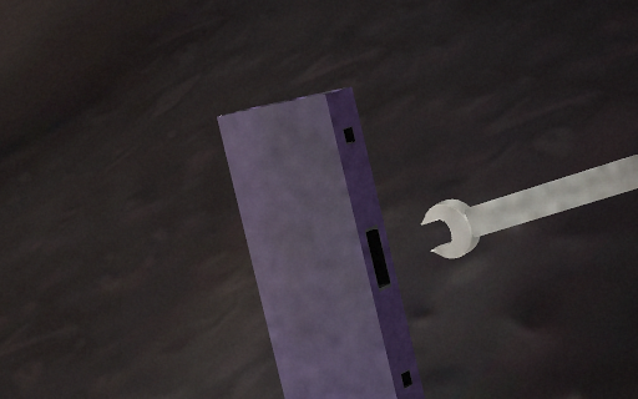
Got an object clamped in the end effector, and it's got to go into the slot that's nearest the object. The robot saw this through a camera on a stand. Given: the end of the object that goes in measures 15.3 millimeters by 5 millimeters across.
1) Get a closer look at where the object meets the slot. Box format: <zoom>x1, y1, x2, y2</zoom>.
<zoom>210, 39, 570, 399</zoom>
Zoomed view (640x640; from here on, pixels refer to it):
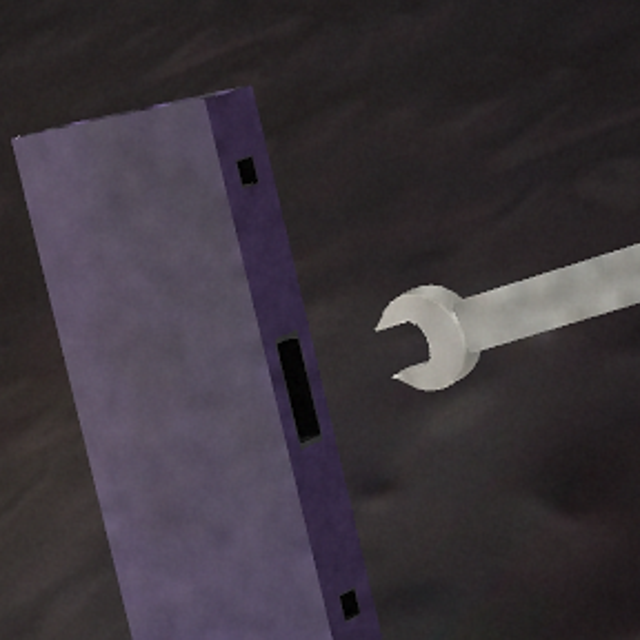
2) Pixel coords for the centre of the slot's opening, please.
x=298, y=389
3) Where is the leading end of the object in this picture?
x=390, y=350
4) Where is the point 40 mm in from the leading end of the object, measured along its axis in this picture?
x=604, y=283
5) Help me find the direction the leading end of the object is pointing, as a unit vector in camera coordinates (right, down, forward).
[-0.73, 0.25, 0.64]
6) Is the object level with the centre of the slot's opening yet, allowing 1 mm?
No
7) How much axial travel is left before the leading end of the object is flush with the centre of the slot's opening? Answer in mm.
18.2 mm
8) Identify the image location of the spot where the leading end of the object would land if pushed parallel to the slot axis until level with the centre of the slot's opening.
x=294, y=364
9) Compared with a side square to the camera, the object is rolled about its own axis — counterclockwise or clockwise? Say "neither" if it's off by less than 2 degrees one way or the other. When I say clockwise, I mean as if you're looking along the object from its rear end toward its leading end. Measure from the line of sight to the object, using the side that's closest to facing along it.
Counterclockwise
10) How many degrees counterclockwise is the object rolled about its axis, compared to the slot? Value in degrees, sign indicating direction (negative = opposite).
3.8
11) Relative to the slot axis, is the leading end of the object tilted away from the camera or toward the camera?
Away
